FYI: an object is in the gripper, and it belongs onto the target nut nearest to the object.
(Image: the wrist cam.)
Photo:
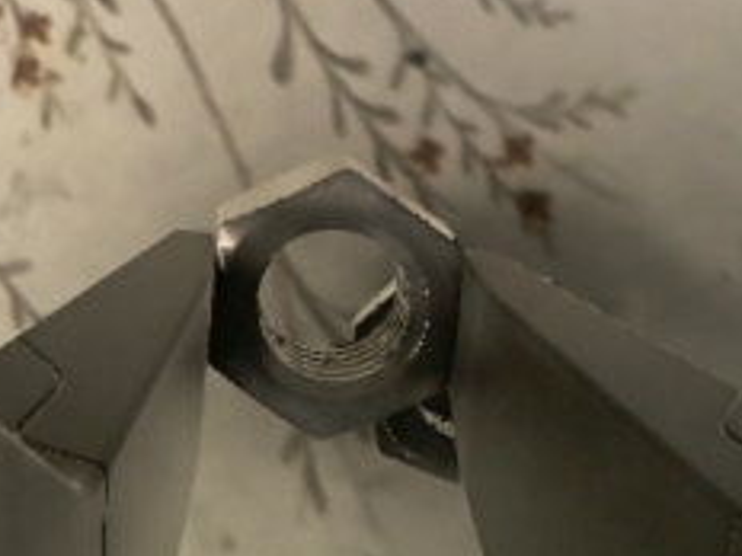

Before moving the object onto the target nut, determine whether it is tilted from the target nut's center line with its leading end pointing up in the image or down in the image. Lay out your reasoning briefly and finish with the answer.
Leading end at (324, 274)
10 mm back along its center line: (333, 303)
If it were straight, that would be at (322, 282)
The difference has a component of 21.3 px down in the image
At about 10.79 px/mm, that's 21.3 / 10.79 = 2.0 mm
Its rear end leans asin(2.0 / 10) = 12° that way, so its leading end points up in the image
Answer: Up
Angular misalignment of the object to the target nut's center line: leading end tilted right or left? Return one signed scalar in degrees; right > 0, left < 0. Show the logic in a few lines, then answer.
Leading end at (324, 274)
10 mm back along its center line: (333, 303)
If it were straight, that would be at (322, 282)
The difference has a component of 11.0 px right
At about 10.72 px/mm, that's 11.0 / 10.72 = 1.0 mm
Its rear end leans asin(1.0 / 10) = 6° that way, so its leading end points left
Answer: -6
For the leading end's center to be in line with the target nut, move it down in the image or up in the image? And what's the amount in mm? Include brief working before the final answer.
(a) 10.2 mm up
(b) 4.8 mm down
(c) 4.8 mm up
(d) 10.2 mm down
Leading end at (324, 274), target nut at (474, 372)
Gap along the axis ≈ 4.4 mm
Pushed straight on, it lands at (325, 271)
Its miss has a component of 98.4 px up in the image
Scale that way ≈ 9.66 px/mm
Offset = 98.4 / 9.66 = 10.2 mm
Answer: d
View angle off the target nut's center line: 10°
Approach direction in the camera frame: [0.13, 0.10, 0.99]
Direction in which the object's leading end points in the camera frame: [0.02, -0.10, 0.99]
